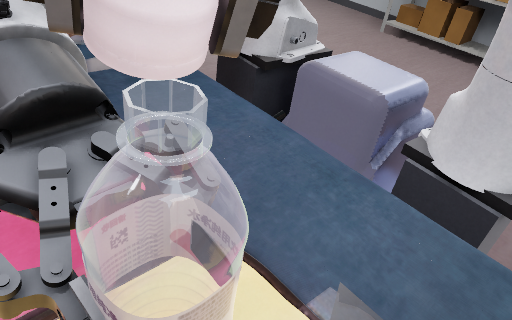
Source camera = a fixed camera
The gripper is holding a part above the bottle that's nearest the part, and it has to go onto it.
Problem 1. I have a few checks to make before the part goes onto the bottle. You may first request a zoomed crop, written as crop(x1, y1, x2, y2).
crop(50, 0, 260, 210)
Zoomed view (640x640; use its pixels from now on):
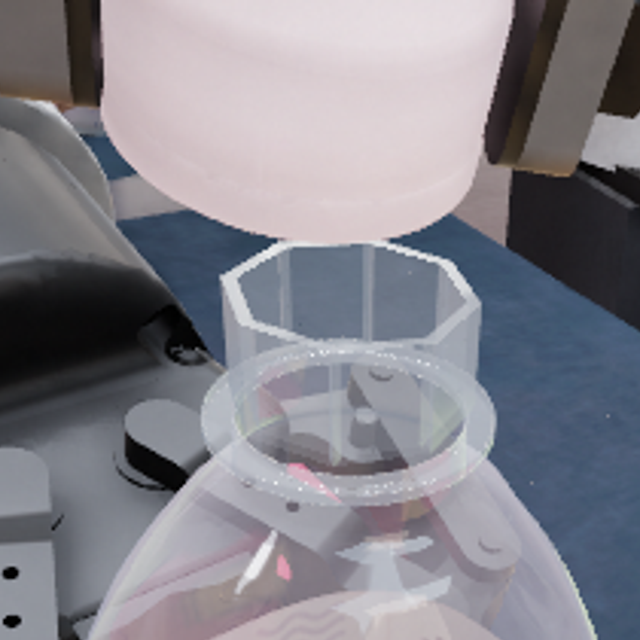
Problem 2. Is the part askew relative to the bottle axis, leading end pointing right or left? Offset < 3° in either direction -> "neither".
Left
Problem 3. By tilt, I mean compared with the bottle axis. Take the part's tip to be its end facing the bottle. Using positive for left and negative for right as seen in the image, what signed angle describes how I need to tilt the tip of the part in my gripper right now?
-7°
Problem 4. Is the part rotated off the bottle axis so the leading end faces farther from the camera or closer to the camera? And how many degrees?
16° farther
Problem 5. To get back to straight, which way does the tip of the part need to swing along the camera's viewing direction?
Toward the camera
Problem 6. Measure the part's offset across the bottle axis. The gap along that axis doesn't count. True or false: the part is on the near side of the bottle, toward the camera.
True
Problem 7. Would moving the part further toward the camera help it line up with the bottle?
No
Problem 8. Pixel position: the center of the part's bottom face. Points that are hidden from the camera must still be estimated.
[297, 123]
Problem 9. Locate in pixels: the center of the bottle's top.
[353, 289]
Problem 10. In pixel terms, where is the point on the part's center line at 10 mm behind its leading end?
[309, 20]
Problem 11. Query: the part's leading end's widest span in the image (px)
382
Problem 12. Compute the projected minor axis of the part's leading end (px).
215
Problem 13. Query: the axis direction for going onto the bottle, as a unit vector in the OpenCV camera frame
[-0.13, 0.81, 0.58]
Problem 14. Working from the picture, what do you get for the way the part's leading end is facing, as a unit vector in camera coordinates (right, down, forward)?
[-0.30, 0.61, 0.73]
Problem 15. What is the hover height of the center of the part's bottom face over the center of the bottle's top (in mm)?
19.9
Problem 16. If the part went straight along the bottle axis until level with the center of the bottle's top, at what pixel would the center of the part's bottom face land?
[304, 322]
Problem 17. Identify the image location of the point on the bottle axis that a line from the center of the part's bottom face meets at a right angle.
[351, 98]
